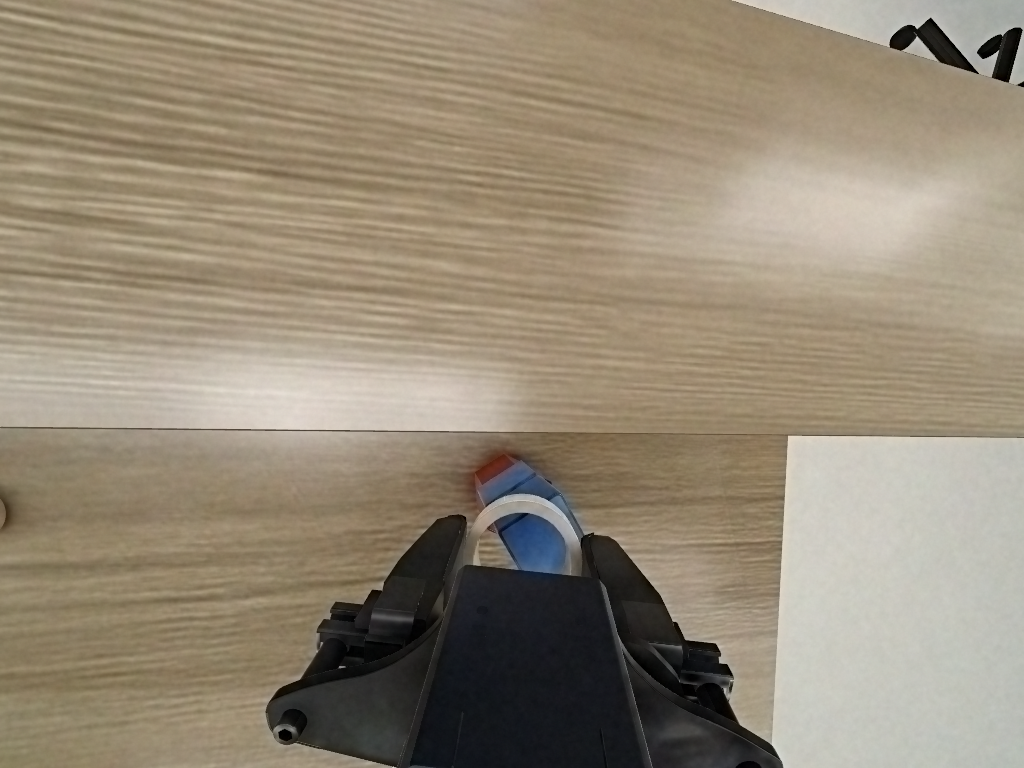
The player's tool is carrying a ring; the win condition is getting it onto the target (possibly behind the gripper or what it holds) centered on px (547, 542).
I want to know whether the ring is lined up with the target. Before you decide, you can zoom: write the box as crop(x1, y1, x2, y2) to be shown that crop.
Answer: crop(410, 430, 680, 700)
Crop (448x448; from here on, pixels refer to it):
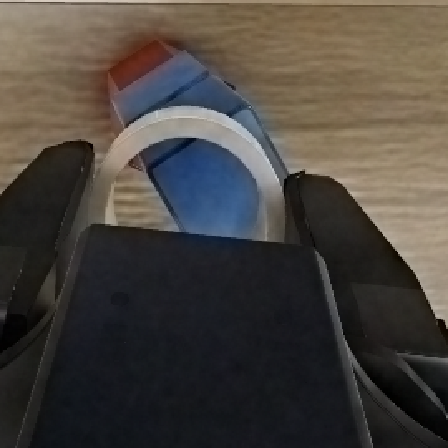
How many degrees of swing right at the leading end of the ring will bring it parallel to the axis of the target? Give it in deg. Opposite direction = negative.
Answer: -14
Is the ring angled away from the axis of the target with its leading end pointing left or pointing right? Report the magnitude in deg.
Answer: right, 14°
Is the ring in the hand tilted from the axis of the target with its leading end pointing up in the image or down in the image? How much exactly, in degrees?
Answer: down, 7°
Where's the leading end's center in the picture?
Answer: (185, 198)
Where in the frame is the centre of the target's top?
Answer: (227, 186)
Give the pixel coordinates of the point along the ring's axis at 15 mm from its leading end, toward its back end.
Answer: (185, 220)
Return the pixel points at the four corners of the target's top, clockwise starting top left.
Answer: (142, 169), (249, 99), (307, 202), (204, 274)
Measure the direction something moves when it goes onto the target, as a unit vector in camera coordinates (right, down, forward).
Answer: [-0.22, -0.01, 0.98]
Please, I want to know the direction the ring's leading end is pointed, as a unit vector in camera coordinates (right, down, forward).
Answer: [0.03, 0.12, 0.99]
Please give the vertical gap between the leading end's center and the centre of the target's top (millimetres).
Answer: 6 mm
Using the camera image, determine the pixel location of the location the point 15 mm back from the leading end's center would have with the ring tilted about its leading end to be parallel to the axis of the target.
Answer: (203, 229)
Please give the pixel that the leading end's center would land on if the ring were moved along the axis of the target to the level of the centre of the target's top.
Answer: (179, 187)
